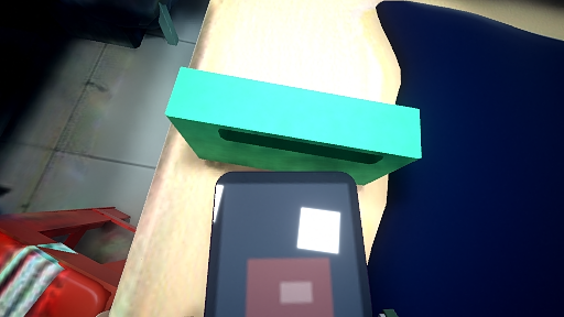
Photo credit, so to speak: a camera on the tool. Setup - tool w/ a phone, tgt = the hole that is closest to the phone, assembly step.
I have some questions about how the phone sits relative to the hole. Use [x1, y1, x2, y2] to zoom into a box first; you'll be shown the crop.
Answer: [130, 7, 440, 317]
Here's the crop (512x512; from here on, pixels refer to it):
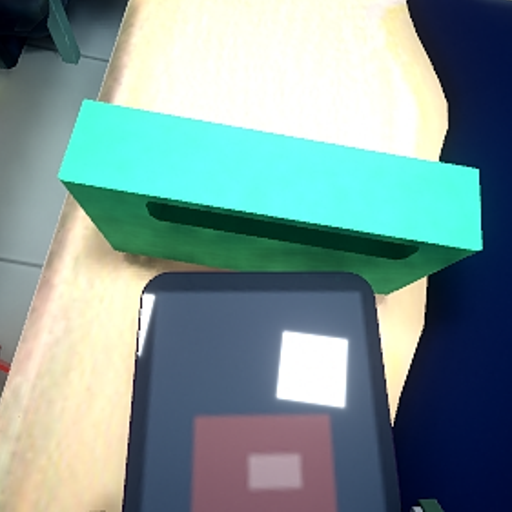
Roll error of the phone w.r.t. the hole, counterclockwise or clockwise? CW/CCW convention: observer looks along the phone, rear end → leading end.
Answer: counterclockwise
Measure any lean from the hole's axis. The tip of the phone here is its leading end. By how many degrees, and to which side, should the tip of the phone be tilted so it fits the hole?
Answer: 9° to the right
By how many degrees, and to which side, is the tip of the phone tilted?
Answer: 9° to the left
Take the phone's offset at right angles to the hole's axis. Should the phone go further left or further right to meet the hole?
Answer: right
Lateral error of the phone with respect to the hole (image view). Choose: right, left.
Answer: Left
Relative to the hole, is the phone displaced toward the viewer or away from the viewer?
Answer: Away from the viewer
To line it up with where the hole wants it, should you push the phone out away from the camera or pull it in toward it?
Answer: Pull in
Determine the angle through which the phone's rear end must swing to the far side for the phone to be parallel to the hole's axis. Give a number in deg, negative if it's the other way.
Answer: 2
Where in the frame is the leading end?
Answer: (258, 273)
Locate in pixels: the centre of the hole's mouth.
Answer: (281, 232)
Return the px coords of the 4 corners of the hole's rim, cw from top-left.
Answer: (143, 200), (423, 247), (402, 261), (151, 219)
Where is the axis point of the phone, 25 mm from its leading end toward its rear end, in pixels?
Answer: (260, 350)
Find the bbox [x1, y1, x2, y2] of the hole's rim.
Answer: [143, 200, 423, 261]
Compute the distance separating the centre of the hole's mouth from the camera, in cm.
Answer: 12.0 cm
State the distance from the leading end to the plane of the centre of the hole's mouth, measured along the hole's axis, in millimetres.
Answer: 9.1 mm
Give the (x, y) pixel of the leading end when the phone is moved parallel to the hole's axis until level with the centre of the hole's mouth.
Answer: (262, 247)
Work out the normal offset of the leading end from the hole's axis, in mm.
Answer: 16.7 mm
